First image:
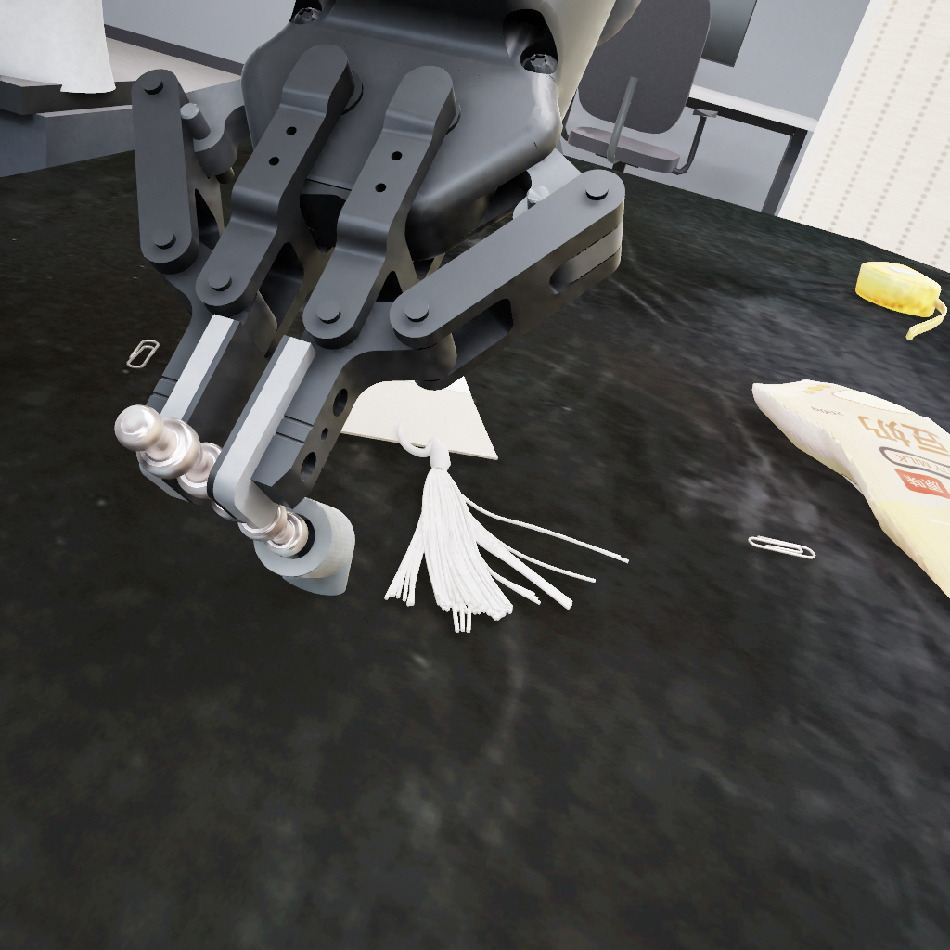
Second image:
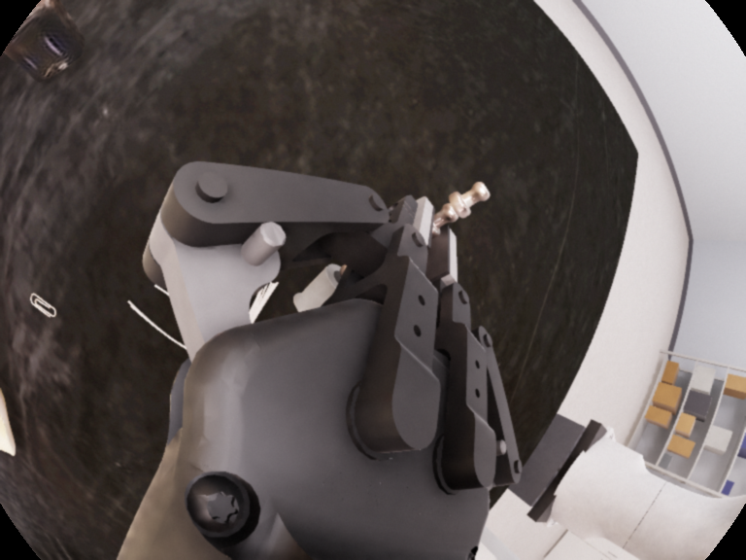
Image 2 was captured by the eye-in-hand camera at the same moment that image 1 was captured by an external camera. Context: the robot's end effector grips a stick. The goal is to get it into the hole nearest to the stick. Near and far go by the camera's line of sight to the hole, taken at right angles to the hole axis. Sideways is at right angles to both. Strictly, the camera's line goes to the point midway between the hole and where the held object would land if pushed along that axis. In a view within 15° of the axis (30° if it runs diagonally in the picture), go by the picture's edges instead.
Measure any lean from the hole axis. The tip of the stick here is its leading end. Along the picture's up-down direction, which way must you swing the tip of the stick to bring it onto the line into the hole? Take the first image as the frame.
Upward
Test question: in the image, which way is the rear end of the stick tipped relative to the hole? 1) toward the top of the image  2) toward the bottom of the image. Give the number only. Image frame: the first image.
1
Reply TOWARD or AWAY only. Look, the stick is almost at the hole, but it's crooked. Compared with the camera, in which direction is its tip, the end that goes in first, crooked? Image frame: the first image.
TOWARD
